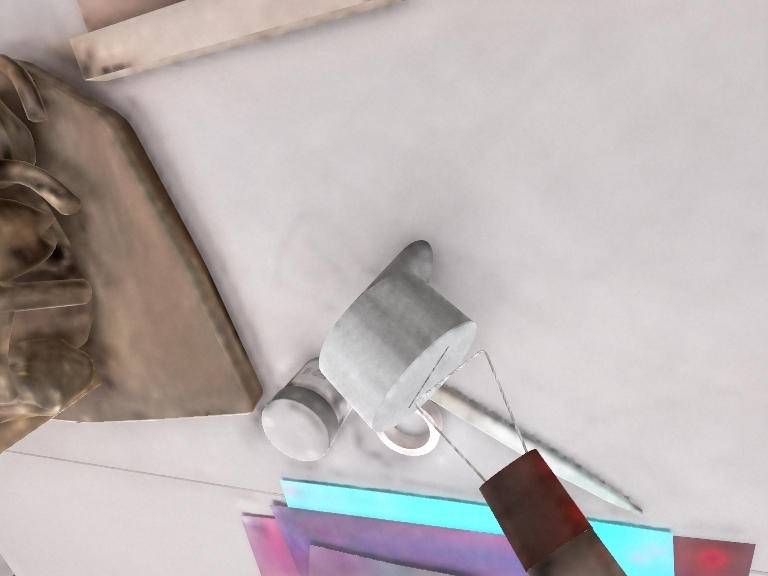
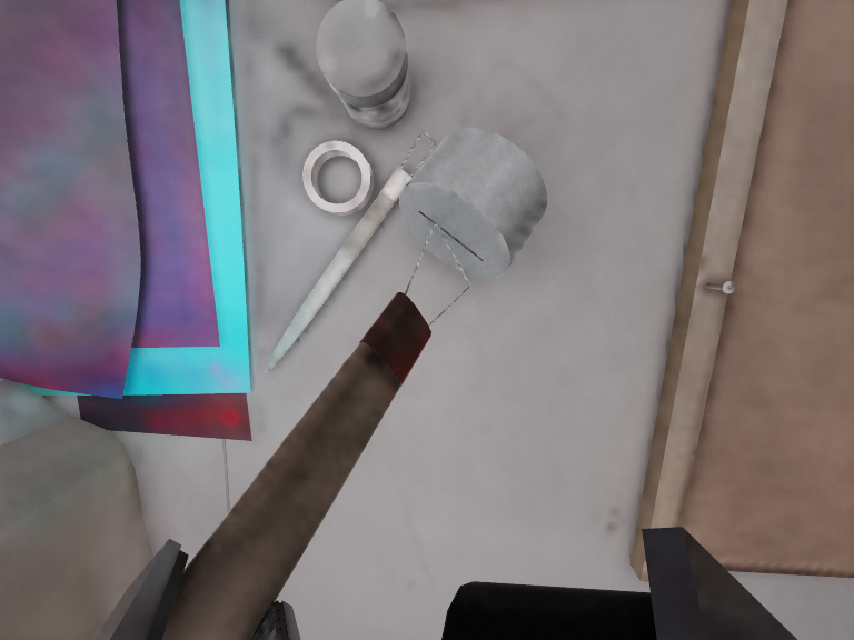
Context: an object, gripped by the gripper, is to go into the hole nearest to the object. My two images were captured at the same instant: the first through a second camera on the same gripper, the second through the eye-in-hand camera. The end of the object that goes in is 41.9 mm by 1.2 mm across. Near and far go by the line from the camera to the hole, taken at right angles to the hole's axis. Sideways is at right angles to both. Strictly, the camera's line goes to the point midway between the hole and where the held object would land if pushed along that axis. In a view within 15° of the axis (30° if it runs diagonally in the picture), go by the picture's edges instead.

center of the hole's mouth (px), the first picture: (427, 378)
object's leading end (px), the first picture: (447, 375)
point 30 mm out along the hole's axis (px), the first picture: (476, 425)
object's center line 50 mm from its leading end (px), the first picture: (510, 473)
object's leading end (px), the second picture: (454, 254)
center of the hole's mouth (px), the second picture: (451, 236)
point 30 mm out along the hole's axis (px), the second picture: (419, 279)
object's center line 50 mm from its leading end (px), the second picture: (411, 317)
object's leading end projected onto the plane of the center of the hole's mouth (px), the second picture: (460, 246)
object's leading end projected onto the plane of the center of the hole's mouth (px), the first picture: (437, 366)
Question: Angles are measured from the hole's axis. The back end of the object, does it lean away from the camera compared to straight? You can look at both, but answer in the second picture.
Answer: No
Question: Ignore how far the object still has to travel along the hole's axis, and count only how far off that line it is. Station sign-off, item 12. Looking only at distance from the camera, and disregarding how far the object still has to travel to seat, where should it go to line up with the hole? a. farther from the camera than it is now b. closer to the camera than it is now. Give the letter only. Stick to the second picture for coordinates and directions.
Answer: b
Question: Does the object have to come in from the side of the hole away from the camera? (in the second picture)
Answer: Yes
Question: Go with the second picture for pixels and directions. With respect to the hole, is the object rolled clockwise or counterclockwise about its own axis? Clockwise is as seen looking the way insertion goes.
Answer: clockwise
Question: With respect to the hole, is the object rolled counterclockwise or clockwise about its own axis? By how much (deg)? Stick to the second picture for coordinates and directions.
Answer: clockwise, 30 deg
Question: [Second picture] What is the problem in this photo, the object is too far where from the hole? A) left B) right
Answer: B
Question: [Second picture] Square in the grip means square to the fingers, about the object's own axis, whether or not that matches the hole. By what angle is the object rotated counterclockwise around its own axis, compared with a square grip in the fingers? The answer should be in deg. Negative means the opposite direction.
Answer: -19
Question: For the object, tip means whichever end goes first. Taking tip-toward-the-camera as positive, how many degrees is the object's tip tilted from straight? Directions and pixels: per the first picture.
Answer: -19 degrees
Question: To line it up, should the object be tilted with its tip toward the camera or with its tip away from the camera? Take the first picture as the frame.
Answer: Tilt it 19° with its tip toward the camera.
